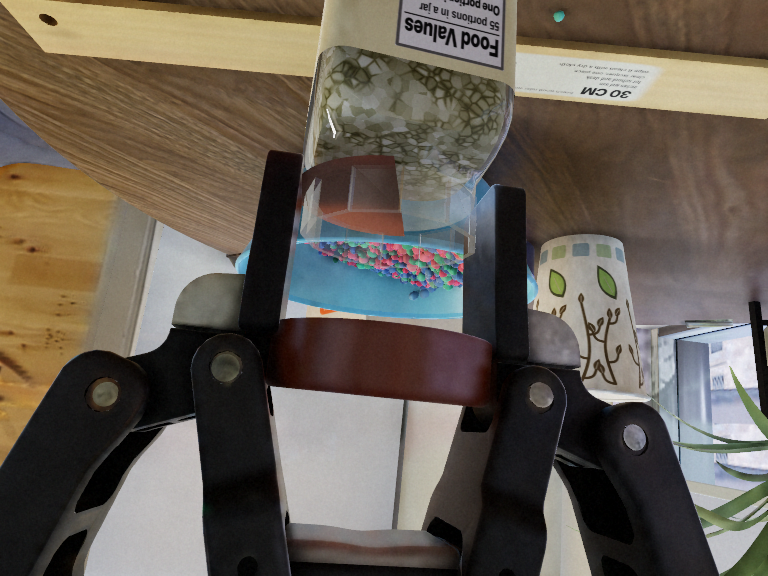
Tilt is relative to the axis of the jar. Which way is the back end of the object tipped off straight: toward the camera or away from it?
The back end is tipped away from the camera.
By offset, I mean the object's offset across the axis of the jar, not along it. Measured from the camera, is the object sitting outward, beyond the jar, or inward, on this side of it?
Inward
